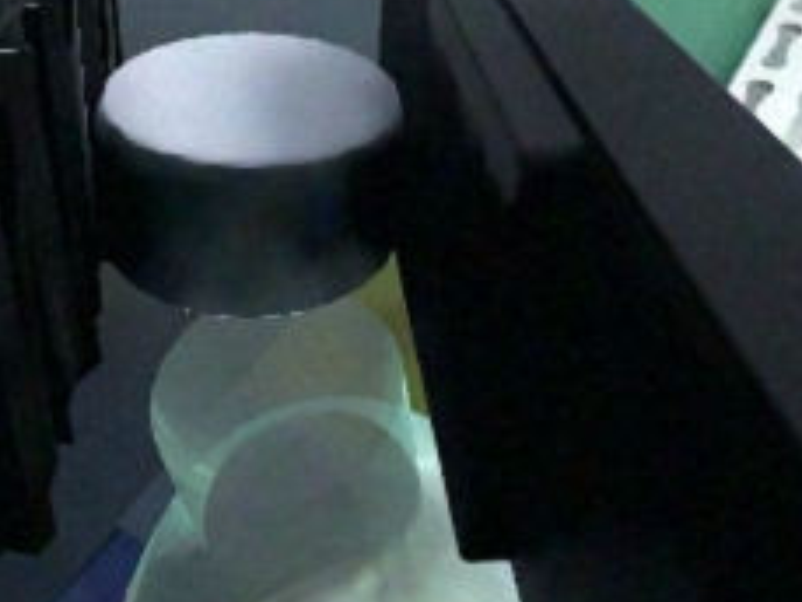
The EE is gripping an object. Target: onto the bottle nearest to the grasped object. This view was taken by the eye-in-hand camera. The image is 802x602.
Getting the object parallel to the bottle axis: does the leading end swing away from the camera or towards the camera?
away
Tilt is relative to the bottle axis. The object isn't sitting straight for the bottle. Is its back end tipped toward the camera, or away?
Away
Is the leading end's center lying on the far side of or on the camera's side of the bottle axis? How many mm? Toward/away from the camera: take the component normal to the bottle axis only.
far side, 8.6 mm
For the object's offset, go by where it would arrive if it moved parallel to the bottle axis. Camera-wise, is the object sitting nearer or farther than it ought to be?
farther
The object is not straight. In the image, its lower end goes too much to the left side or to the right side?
left
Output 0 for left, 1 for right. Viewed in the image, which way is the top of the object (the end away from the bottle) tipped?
1
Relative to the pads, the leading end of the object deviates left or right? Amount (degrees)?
left, 1 degree
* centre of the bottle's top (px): (275, 383)
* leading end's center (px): (251, 232)
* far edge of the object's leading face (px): (225, 162)
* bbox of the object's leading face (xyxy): [105, 161, 394, 328]
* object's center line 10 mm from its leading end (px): (251, 130)
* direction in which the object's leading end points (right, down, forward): [-0.02, 0.89, 0.45]
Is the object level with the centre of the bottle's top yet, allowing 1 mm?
no
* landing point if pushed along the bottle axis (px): (271, 304)
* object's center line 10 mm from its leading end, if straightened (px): (226, 145)
